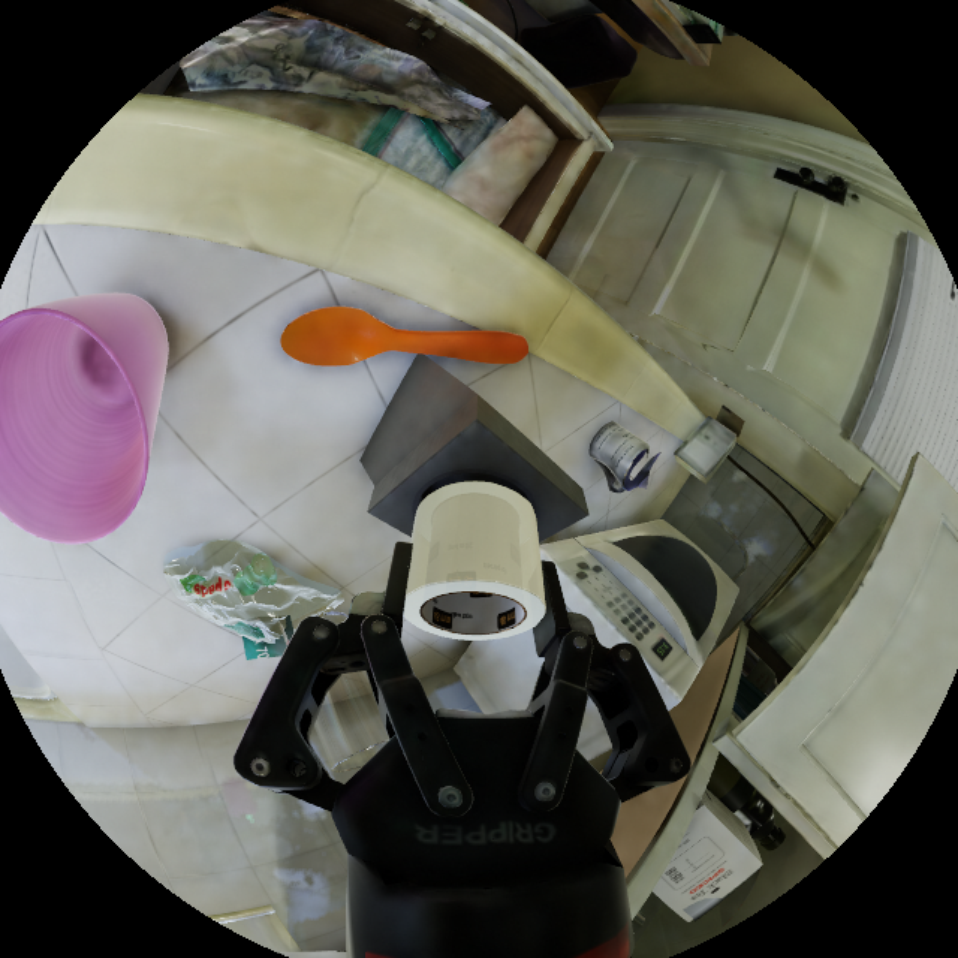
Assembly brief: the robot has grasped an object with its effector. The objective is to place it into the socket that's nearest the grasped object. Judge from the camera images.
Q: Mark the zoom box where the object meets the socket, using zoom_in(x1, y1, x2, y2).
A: zoom_in(370, 390, 630, 650)
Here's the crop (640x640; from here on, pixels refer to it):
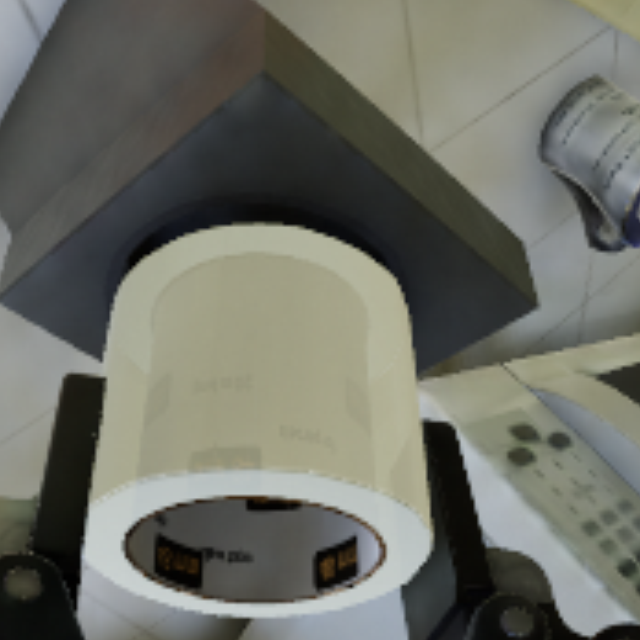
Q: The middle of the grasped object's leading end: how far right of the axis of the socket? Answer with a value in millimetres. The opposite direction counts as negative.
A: 0.9
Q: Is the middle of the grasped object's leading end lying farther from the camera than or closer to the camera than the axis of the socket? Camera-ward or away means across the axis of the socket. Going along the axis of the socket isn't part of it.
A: Closer
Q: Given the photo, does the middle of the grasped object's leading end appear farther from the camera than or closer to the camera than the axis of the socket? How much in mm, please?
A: Closer, 8.8 mm
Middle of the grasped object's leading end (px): (260, 329)
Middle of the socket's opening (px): (256, 306)
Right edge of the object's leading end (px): (408, 332)
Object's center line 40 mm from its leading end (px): (255, 514)
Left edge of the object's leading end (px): (111, 324)
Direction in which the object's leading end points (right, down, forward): [0.01, -0.69, 0.72]
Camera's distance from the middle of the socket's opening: 18.6 cm
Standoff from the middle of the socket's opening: 13.4 mm
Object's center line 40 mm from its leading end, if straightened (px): (255, 515)
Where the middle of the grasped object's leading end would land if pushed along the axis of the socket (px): (261, 278)
